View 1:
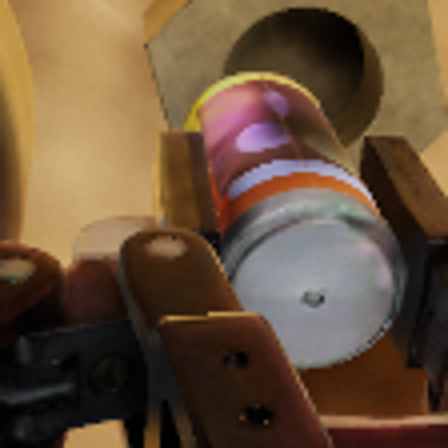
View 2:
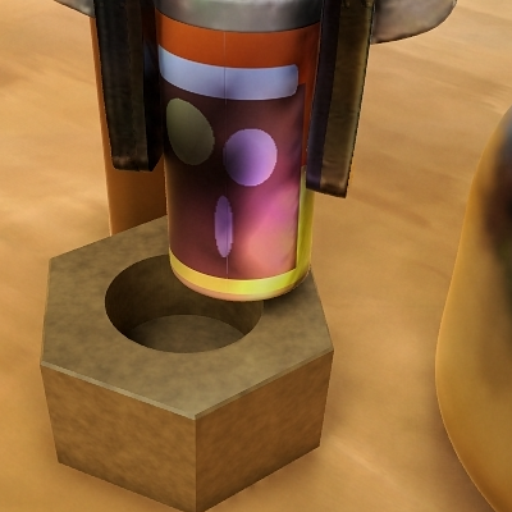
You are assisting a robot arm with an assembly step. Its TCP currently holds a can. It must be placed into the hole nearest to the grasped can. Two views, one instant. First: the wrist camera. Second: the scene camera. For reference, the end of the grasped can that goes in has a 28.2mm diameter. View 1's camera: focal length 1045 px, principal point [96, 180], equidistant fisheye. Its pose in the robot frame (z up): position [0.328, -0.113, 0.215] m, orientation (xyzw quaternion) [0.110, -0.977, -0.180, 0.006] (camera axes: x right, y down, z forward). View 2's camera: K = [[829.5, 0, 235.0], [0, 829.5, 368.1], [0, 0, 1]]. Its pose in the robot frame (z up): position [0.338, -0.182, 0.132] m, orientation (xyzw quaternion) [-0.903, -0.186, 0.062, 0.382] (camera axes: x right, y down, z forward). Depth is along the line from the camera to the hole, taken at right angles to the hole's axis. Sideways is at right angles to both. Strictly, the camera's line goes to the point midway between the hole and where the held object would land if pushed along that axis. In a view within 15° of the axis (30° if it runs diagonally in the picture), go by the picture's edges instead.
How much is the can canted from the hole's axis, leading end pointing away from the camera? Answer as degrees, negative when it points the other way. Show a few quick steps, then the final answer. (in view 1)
If it were straight, the can would be seen about 20° from end-on
It's seen about 25° from end-on
Its tail end leans 25 - 20 = 5° away from the camera, so its leading end points toward the camera
Answer: -5

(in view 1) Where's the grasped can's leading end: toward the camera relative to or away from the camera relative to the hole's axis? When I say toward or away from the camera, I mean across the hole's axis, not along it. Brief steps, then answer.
View 1: leading end at [254, 138], hole at [303, 85]
View 2: leading end at [239, 267], hole at [184, 299]
Let g be the gap along the axis, d the offset away from view 1's camera, and s the offset to the right in view 1
s ≈ -12.5 mm
In view 1 it looks 3.7 mm out along the axis: 0.31 g + 0.94 d + 0.1 s = 3.7
In view 2 it looks 6.4 mm out along the axis: 0.77 g + 0.62 d - 0.16 s = 6.4
Solving: g = 2.0 mm, d = 4.6 mm
Answer: Away

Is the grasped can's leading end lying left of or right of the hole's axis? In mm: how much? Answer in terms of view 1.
12.5 mm left

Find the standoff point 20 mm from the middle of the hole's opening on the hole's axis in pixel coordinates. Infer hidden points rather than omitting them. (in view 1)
[322, 117]

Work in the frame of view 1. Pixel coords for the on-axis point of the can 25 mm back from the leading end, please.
[272, 199]

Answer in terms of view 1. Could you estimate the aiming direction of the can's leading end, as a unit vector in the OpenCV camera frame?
[0.02, -0.44, 0.90]

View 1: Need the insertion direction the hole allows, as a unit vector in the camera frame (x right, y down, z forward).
[0.03, -0.35, 0.93]

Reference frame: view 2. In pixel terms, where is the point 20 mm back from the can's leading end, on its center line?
[243, 174]

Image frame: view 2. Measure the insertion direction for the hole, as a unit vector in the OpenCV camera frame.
[-0.03, 0.71, 0.70]

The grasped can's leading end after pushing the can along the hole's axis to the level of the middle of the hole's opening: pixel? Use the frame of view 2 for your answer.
[238, 275]

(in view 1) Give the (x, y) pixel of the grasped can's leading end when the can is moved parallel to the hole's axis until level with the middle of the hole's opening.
[253, 134]
